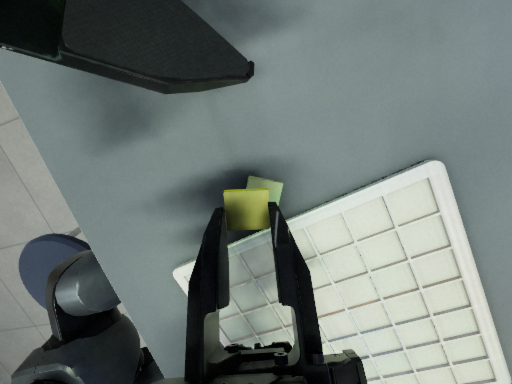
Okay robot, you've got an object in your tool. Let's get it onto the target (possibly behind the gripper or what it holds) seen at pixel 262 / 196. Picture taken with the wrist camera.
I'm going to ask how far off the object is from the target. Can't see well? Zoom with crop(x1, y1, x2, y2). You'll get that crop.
crop(210, 130, 310, 230)
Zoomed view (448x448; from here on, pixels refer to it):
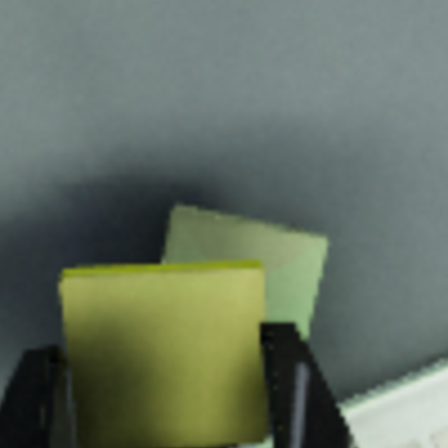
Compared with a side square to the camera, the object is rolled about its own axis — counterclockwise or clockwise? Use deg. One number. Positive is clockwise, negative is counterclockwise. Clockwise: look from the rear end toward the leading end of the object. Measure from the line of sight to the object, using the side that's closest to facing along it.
-5
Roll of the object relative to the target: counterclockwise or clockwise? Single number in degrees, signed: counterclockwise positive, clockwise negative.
12
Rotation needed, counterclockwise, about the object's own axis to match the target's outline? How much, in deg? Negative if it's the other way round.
-12
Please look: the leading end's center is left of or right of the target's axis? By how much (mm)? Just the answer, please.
left, 6.9 mm
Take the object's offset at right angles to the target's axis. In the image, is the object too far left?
Yes
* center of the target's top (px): (235, 297)
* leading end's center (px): (168, 353)
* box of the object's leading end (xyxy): [61, 258, 266, 440]
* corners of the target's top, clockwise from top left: (171, 206), (329, 239), (296, 384), (146, 352)
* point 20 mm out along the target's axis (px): (223, 340)
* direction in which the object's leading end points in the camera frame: [-0.02, -0.38, 0.92]
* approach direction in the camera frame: [0.12, -0.30, 0.95]
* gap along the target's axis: 32.5 mm
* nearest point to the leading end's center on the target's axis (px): (214, 373)
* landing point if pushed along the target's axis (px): (198, 281)
